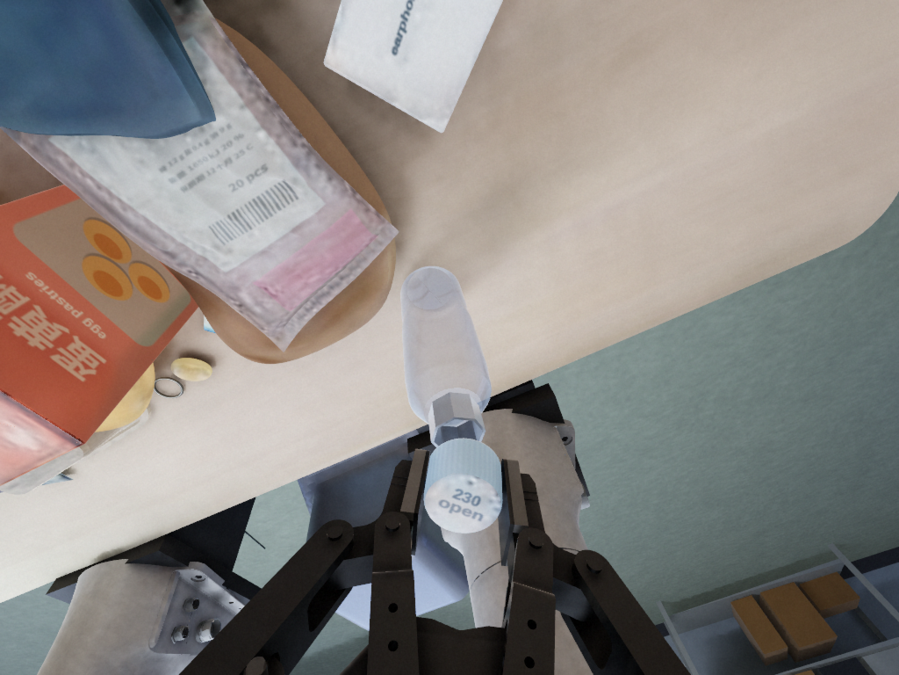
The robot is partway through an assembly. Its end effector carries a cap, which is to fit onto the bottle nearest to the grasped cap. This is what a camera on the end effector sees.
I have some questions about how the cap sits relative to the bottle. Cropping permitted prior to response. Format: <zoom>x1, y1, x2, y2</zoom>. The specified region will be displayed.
<zoom>390, 410, 540, 560</zoom>
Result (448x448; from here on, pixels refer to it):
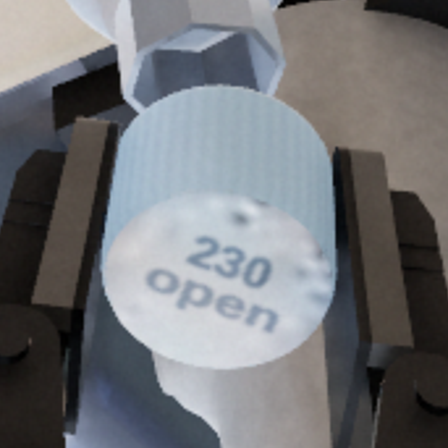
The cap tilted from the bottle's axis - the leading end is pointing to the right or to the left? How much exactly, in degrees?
right, 9.1 deg
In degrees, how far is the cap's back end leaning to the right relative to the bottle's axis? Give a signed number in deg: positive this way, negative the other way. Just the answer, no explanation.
-9.1
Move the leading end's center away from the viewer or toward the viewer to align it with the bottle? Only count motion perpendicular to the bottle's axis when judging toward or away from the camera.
away
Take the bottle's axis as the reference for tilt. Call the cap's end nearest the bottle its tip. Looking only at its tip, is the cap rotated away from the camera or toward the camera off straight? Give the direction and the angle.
Away from the camera, 14.1°
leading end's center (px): (222, 173)
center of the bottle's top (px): (204, 80)
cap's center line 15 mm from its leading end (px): (219, 244)
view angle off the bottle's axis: 48.9 deg
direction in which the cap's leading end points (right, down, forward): [0.07, -0.36, 0.93]
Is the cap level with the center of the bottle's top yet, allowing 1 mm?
no
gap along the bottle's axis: 22 mm
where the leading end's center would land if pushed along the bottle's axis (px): (201, 67)
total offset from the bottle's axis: 3 mm
